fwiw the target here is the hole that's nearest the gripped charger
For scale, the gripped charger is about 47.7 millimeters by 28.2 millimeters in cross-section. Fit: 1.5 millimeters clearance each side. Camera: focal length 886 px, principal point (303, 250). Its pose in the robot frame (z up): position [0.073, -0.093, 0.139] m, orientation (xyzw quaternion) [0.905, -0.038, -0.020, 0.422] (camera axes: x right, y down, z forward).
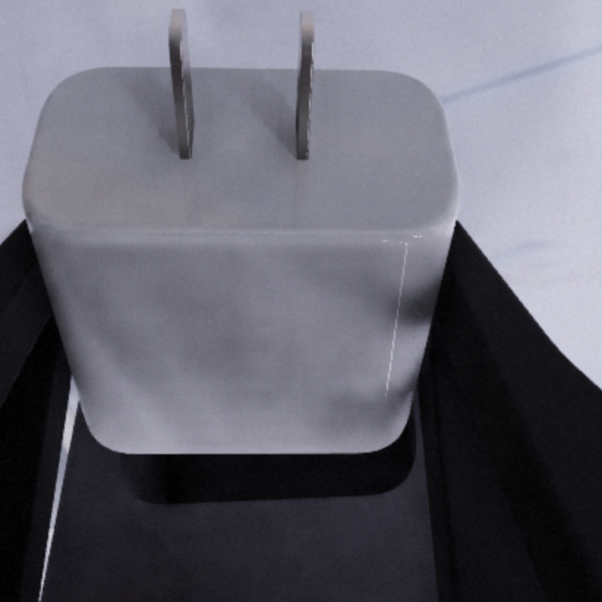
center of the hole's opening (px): (267, 415)
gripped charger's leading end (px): (249, 378)
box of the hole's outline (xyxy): [121, 336, 416, 503]
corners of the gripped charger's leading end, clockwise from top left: (106, 307), (392, 307), (409, 458), (83, 459)
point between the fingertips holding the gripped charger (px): (248, 236)
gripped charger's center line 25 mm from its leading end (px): (247, 274)
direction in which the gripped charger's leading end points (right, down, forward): [-0.03, 0.65, 0.75]
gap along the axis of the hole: 20 mm
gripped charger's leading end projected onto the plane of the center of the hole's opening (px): (267, 440)
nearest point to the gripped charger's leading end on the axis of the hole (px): (249, 351)
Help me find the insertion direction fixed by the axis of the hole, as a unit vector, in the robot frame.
[0.02, -1.00, 0.00]
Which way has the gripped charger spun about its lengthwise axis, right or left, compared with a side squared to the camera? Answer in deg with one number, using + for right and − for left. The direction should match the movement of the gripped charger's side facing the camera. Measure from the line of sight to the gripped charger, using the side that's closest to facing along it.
-2
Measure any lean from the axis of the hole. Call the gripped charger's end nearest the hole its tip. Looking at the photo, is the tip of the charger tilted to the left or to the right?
To the left.
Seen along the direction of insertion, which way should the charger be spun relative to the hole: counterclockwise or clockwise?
It should be spun clockwise.
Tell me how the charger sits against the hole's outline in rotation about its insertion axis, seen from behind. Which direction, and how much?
Counterclockwise, 2 degrees
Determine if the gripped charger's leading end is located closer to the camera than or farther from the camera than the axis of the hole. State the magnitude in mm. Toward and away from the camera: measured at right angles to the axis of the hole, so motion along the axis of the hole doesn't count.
5 mm closer
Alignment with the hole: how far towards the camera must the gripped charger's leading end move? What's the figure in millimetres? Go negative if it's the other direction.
-5
